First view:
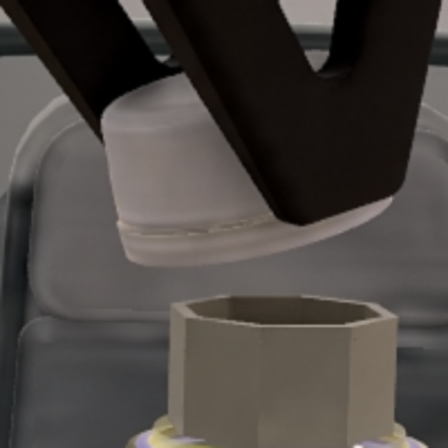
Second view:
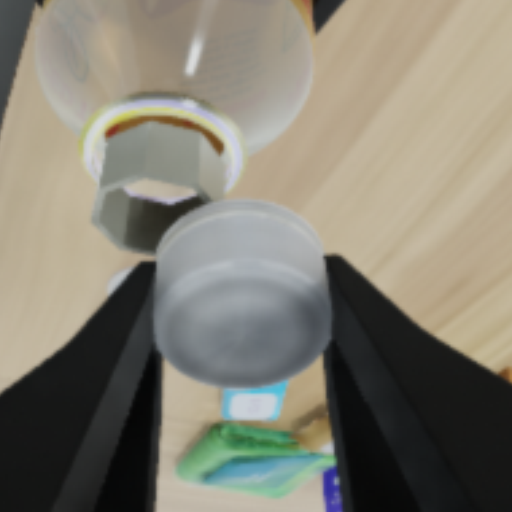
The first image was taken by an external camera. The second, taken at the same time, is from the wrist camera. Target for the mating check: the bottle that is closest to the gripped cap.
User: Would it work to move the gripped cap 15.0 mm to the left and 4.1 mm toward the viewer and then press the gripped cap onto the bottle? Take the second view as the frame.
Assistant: Not yet. Swing the gripped cap's rear end 15° away from the viewer, pivoting on its leading end. Then make that move, and push it straight on.
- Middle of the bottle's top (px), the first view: (283, 310)
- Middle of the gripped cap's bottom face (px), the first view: (259, 223)
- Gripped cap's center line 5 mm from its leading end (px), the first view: (249, 180)
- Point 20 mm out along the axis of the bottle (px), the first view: (288, 119)
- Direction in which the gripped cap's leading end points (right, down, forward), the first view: [0.19, 0.94, 0.28]
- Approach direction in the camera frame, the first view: [-0.04, 0.99, 0.15]
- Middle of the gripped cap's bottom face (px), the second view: (240, 269)
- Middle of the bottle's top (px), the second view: (156, 219)
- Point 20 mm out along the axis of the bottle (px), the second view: (146, 317)
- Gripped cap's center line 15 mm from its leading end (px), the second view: (242, 330)
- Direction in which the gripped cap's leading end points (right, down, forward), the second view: [0.00, -0.48, 0.88]
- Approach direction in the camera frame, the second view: [0.02, -0.69, 0.72]
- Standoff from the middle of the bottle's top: 7.2 mm
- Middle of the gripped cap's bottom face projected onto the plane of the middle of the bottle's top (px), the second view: (240, 237)
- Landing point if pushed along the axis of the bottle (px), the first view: (257, 288)
